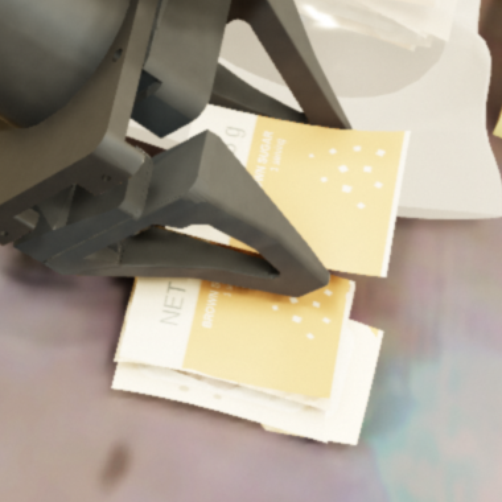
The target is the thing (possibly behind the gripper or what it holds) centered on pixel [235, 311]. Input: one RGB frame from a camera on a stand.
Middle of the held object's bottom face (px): [286, 200]
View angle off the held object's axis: 36°
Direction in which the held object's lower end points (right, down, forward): [-0.08, 0.48, 0.87]
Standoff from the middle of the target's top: 21.9 mm
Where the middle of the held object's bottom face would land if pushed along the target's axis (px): [271, 244]

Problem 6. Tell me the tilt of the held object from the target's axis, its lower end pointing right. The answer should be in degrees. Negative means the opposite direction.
3

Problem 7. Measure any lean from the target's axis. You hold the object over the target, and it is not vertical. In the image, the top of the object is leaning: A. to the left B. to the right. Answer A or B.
A

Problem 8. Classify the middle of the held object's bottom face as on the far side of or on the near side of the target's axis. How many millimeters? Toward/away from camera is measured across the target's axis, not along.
28.4 mm to the far side

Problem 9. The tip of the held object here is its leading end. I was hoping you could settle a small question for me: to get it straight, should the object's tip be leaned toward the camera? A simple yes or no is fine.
Yes
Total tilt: 6°
